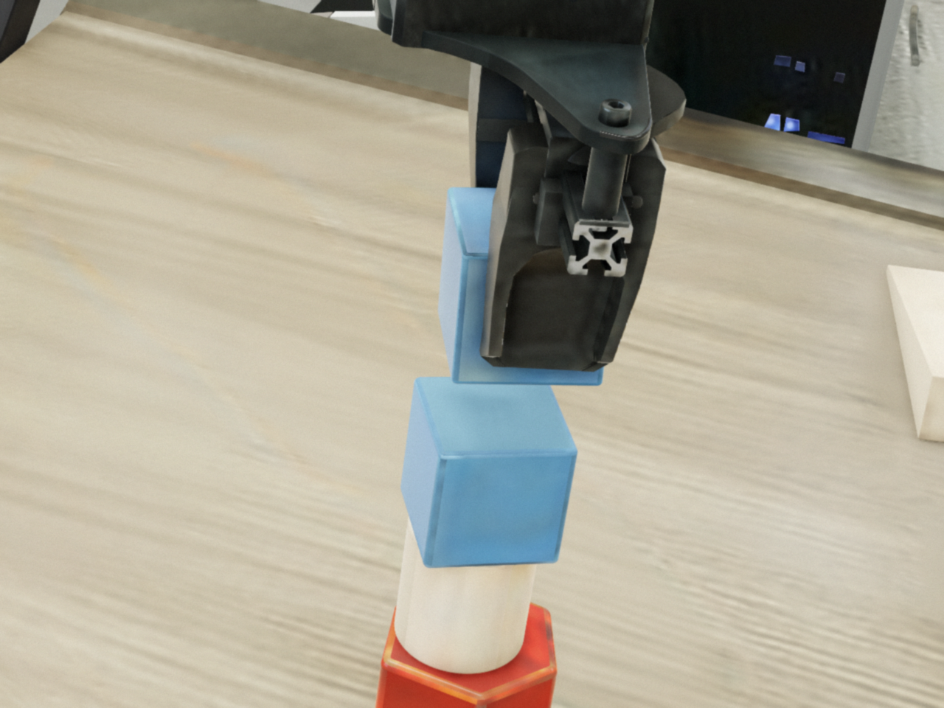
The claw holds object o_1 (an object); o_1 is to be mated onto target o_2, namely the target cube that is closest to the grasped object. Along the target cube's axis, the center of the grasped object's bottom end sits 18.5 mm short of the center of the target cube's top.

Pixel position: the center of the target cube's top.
(495, 412)

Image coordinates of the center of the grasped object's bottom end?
(518, 348)

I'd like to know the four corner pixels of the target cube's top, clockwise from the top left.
(412, 374), (547, 372), (580, 451), (439, 455)

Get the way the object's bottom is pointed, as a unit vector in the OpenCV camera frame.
[-0.08, 0.86, 0.50]

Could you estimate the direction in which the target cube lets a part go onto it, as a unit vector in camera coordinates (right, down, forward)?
[-0.12, 0.83, 0.54]

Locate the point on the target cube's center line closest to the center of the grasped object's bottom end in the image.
(506, 338)

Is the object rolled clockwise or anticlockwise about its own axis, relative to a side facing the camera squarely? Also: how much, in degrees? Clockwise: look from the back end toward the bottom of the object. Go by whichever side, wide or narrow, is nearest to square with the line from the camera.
10° anticlockwise

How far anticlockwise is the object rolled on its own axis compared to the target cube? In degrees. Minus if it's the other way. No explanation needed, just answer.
-7

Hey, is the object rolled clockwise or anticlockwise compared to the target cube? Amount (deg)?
7° clockwise

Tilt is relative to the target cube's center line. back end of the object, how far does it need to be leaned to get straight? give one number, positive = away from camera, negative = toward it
-3°

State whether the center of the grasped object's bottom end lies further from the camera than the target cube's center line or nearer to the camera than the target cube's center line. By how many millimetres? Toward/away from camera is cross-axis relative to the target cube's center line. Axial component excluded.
3.2 mm nearer

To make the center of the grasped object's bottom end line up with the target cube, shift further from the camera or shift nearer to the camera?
Further
